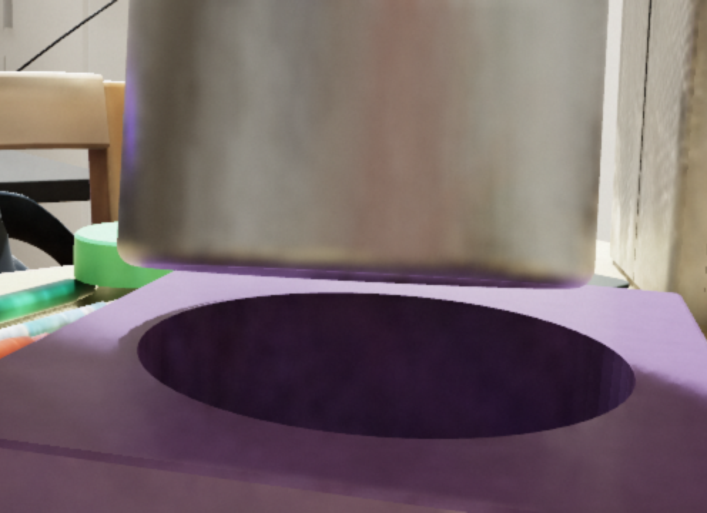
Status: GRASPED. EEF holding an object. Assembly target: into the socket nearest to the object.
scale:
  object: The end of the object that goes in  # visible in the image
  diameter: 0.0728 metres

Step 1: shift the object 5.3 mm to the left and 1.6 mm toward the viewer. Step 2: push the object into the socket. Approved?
Not yet. That move goes the wrong way. Swing the object's tail end 13° toward the viewer, pivoting on its lower end. Shift the object 5.3 mm to the right and 1.6 mm toward the viewer. Then guide it straight in.
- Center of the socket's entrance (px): (384, 348)
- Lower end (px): (354, 278)
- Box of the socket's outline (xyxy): [137, 292, 635, 438]
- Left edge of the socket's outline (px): (144, 333)
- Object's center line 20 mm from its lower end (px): (360, 149)
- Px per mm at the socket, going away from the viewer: 1.8
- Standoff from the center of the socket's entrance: 10.5 mm
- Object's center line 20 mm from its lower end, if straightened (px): (361, 148)
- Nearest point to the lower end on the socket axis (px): (388, 282)
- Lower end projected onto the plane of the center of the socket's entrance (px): (350, 343)
